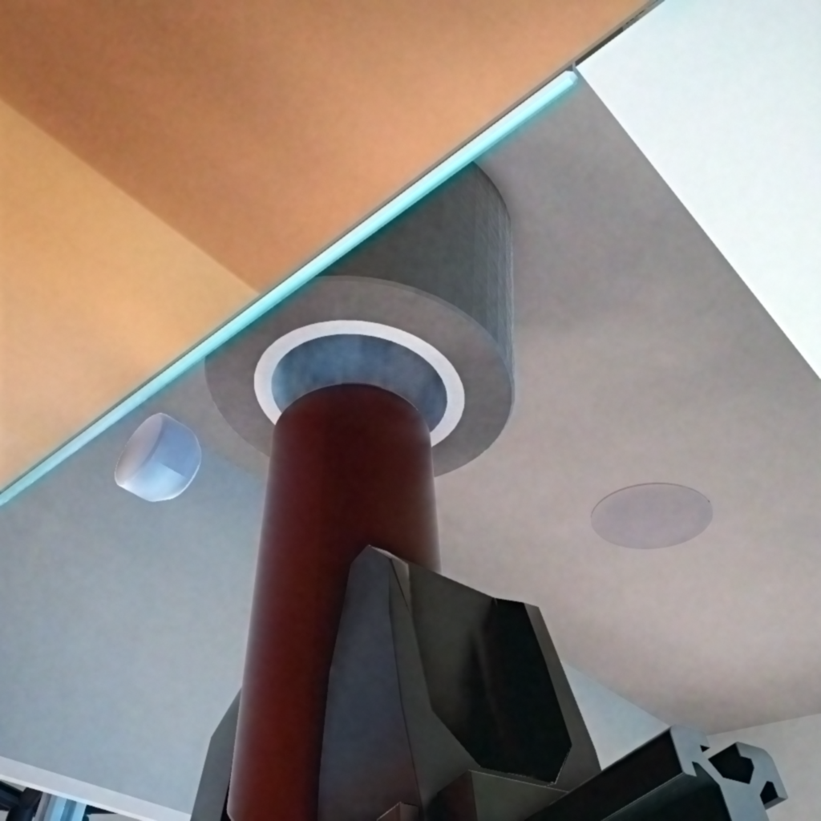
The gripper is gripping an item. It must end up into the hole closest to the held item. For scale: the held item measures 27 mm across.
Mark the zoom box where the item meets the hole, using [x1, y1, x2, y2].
[160, 220, 550, 610]
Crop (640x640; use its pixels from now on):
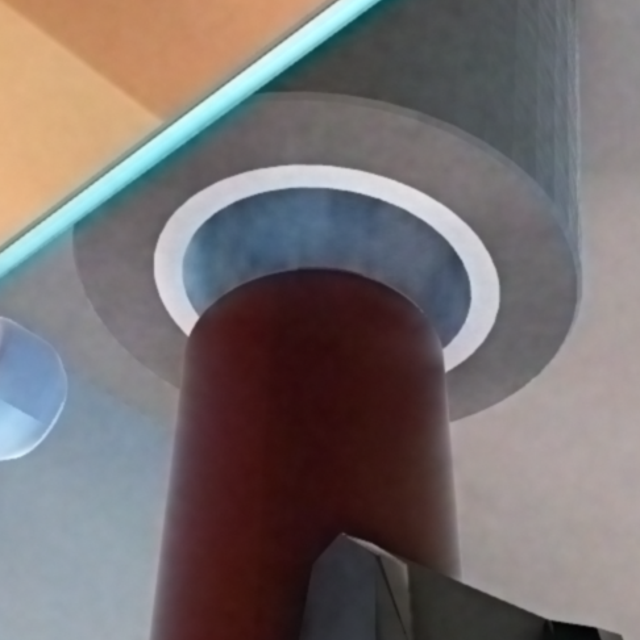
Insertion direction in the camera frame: [0.07, -0.76, 0.64]

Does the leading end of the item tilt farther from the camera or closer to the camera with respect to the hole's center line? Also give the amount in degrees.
Farther, 10°

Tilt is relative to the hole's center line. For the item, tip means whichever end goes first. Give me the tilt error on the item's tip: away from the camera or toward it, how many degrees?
Away from the camera, 10°
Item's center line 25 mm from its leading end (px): (311, 551)
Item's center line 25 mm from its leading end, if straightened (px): (283, 575)
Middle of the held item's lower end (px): (314, 363)

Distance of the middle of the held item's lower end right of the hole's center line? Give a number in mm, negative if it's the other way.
-0.1
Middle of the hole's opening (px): (326, 290)
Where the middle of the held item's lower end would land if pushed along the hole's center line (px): (322, 313)

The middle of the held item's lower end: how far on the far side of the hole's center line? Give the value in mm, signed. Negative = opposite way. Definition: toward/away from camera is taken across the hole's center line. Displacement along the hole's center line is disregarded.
3.8

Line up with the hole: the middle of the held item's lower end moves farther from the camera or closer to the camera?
Closer
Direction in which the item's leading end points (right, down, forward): [-0.04, -0.65, 0.76]
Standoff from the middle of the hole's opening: 6.9 mm

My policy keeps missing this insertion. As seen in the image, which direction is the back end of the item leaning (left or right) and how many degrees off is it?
Right, 5 degrees

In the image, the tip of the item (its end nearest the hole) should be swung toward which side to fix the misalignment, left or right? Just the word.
right
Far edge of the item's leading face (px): (303, 452)
